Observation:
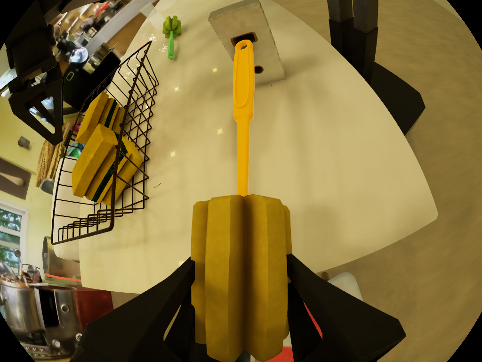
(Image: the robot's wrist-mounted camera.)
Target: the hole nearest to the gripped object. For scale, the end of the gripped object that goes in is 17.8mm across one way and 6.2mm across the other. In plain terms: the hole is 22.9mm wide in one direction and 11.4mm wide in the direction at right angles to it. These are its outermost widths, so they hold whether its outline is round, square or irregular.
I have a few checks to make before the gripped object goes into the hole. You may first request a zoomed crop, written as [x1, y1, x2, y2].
[190, 0, 290, 100]
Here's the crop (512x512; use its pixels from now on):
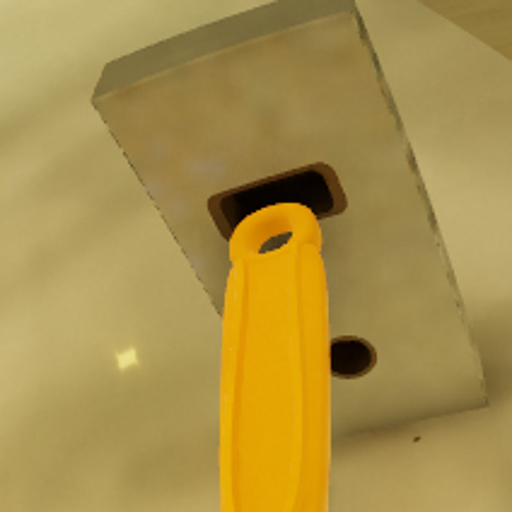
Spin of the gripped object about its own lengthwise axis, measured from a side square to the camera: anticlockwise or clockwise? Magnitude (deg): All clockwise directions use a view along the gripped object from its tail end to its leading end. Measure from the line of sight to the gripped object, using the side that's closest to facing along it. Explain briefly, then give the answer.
Across its leading end, its midline runs from (252, 221) to (298, 207)
Square to the camera, that would run from (250, 214) to (299, 215)
So it's rolled about 22° anticlockwise
=> 22° anticlockwise
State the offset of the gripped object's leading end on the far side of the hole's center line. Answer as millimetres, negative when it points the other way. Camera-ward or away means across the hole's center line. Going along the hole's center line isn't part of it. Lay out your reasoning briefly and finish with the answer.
Leading end at (275, 214), hole at (276, 203)
Gap along the axis ≈ 8.8 mm
Pushed straight in, it lands at (275, 195)
Its miss has a component of 7.8 px nearer to the camera
Scale that way ≈ 3.85 px/mm
Offset = 7.8 / 3.85 = 2.0 mm
=> -2.0
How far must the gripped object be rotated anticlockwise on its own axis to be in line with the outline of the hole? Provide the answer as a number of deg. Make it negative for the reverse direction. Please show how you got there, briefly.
Across its leading end, its midline runs from (252, 221) to (298, 207)
Matched to the hole, that would run from (252, 221) to (298, 207)
So it's rolled about 0°
=> 0
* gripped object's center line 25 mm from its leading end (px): (275, 277)
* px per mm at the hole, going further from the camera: 3.8
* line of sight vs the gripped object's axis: 30°
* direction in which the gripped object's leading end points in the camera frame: [0.01, -0.95, 0.31]
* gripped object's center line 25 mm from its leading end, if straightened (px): (273, 276)
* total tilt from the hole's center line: 0°
